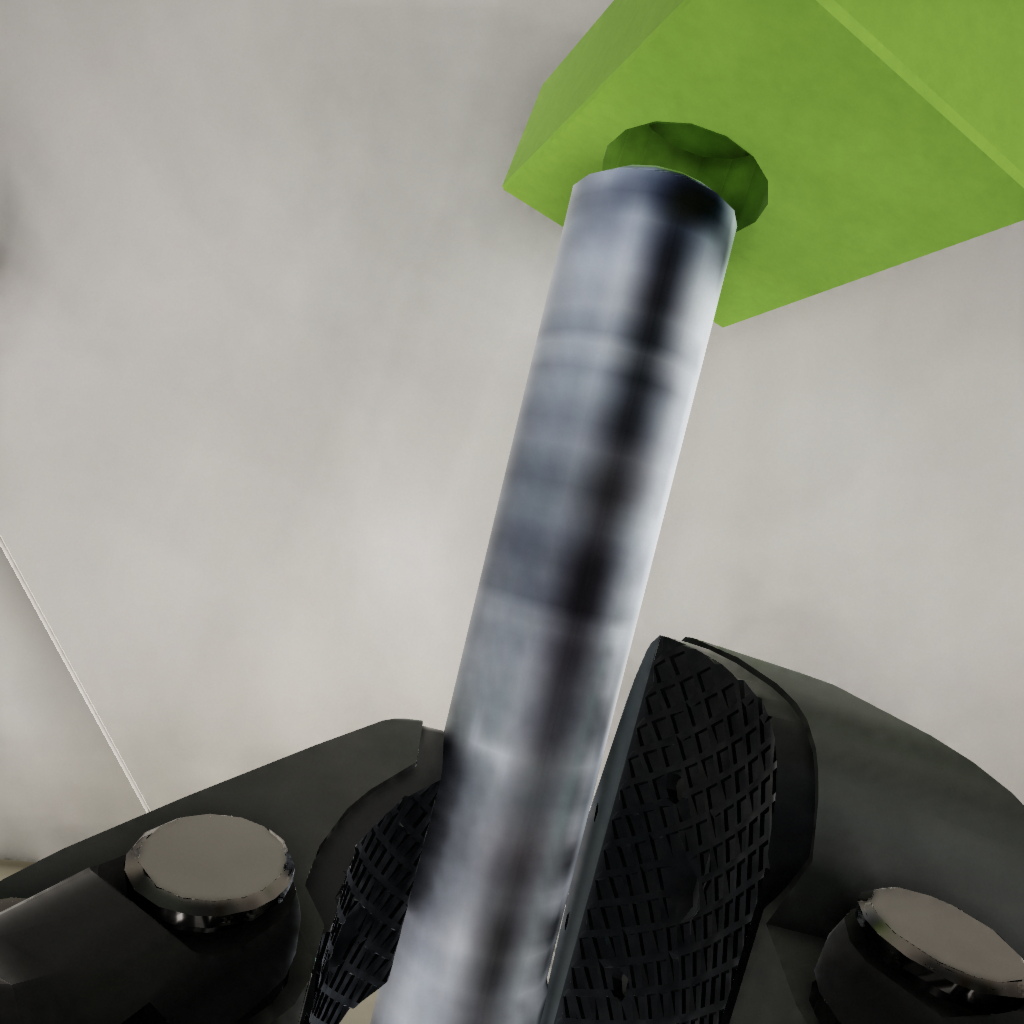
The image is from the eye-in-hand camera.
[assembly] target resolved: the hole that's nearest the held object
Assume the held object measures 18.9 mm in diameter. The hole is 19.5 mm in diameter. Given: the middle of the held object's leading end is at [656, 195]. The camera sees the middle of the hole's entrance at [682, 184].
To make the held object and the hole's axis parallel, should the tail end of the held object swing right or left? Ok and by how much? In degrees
Left, 5.7°
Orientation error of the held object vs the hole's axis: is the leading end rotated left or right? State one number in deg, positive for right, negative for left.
-5.7
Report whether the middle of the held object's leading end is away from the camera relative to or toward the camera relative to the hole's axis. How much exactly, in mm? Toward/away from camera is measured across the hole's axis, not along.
Toward, 2 mm
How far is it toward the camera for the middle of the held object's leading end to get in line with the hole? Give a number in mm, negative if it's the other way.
-2
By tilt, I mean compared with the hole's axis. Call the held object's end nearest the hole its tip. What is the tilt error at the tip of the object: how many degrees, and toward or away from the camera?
9.1° toward the camera
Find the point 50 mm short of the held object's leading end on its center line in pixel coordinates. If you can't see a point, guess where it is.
[551, 622]
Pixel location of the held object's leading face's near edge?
[669, 157]
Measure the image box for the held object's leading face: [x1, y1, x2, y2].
[580, 154, 734, 230]
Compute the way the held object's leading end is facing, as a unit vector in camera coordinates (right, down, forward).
[0.24, -0.97, 0.02]
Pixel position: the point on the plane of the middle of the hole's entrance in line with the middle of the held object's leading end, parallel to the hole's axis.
[665, 169]
